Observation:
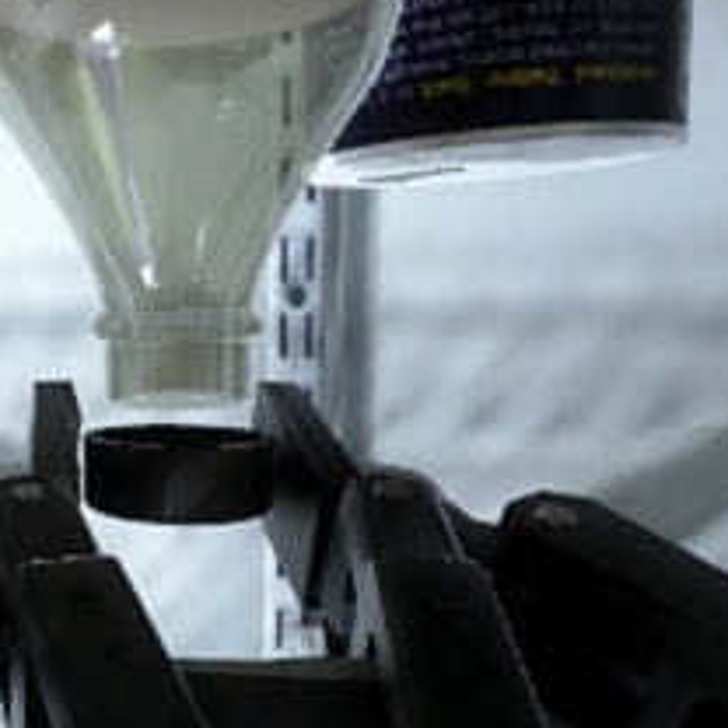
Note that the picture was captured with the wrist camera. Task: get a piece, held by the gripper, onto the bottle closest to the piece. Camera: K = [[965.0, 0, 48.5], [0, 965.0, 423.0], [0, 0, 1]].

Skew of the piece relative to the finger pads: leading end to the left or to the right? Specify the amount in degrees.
0°
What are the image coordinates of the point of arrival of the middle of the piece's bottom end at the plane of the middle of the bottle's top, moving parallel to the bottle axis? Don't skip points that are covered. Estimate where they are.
[178, 408]
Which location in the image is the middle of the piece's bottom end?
[178, 434]
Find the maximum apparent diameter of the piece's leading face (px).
194 px
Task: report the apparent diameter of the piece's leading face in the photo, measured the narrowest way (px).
25 px
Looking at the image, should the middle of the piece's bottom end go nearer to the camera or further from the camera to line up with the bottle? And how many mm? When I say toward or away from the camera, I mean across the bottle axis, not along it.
Hard to tell from this view: probably between 5.0 mm further and 30.0 mm further. A closer look or another angle would help.
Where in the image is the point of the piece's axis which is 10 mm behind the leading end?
[177, 497]
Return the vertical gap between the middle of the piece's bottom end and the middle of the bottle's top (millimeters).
4.1 mm
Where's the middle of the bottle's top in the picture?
[176, 403]
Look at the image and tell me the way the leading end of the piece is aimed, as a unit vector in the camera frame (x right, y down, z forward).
[0.00, -0.99, -0.12]
